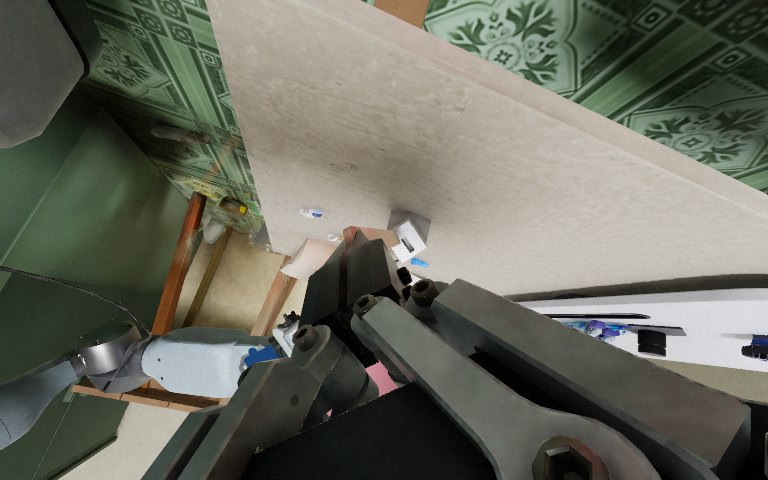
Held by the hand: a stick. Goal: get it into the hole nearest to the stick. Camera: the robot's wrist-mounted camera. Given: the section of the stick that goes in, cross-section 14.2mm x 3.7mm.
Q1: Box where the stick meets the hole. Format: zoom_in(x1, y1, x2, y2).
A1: zoom_in(360, 180, 460, 280)
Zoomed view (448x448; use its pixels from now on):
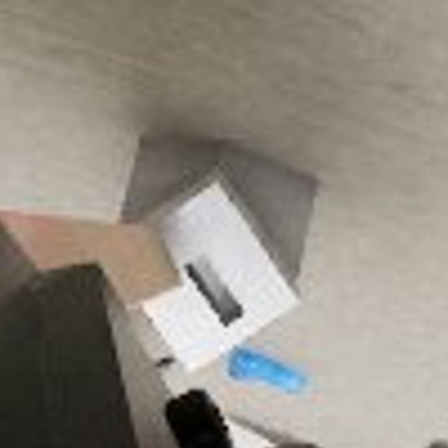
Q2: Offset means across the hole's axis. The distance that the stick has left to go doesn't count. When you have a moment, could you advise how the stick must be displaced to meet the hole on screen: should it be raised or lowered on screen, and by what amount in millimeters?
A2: Lowered, 7 mm
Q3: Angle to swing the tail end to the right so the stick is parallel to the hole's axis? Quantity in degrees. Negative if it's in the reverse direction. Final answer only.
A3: +2
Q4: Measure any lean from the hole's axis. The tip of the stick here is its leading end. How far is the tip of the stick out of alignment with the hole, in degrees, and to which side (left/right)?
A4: 2 degrees, right
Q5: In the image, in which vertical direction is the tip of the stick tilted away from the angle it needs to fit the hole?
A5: Down
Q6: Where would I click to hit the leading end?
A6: (164, 258)
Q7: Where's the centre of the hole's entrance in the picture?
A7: (214, 290)
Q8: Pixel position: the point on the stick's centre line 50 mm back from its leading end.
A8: (138, 262)
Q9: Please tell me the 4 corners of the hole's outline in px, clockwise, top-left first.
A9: (182, 267), (204, 252), (246, 314), (224, 328)
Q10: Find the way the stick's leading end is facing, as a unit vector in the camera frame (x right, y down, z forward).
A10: [0.13, -0.02, 0.99]
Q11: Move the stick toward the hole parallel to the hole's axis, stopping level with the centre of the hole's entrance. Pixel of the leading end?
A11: (164, 257)
